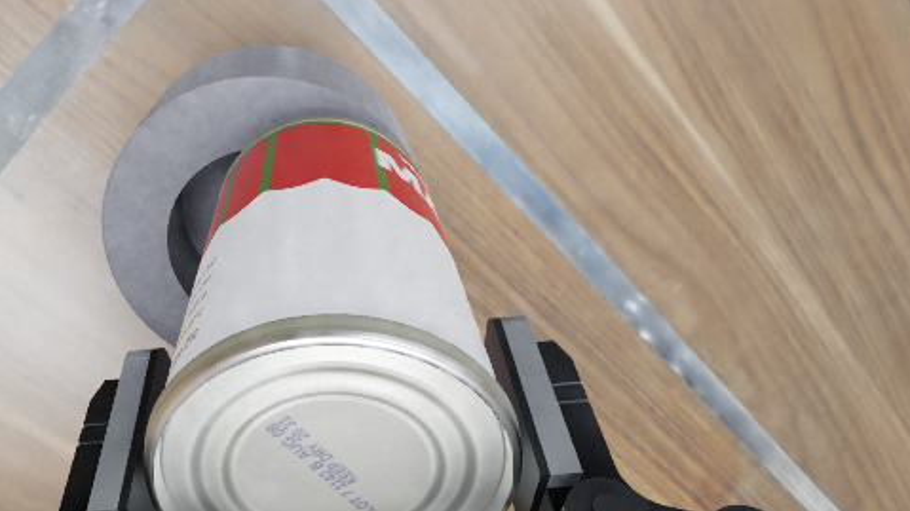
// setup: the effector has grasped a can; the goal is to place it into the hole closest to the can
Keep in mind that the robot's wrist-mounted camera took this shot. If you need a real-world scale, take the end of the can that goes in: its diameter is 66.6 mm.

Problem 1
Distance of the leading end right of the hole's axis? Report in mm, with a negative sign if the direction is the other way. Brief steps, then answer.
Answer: Leading end at (325, 224), hole at (270, 249)
Gap along the axis ≈ 9.7 mm
Pushed straight in, it lands at (324, 211)
Its miss has a component of 53.1 px right
Scale that way ≈ 3.07 px/mm
Offset = 53.1 / 3.07 = 17.3 mm
=> 17.3
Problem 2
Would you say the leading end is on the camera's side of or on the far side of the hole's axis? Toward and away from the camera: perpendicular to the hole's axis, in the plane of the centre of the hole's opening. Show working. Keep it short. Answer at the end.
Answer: Leading end at (325, 224), hole at (270, 249)
Gap along the axis ≈ 9.7 mm
Pushed straight in, it lands at (324, 211)
Its miss has a component of 40.2 px towards the camera
Scale that way ≈ 2.8 px/mm
Offset = 40.2 / 2.8 = 14.4 mm
=> camera's side
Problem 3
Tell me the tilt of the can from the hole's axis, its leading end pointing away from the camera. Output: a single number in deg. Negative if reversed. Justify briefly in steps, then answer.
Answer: Leading end at (325, 224)
50 mm back along its center line: (328, 317)
If it were straight, that would be at (330, 312)
The difference has a component of 5.1 px away from the camera
At about 3.46 px/mm, that's 5.1 / 3.46 = 1.5 mm
Its rear end leans asin(1.5 / 50) = 2° that way, so its leading end points towards the camera
=> -2
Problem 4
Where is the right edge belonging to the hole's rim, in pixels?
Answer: (372, 253)
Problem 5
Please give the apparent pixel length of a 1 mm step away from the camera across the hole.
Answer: 2.7
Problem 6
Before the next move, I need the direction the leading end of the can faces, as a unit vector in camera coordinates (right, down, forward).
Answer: [-0.03, -0.59, 0.81]
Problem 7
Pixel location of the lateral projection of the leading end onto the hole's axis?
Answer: (268, 263)
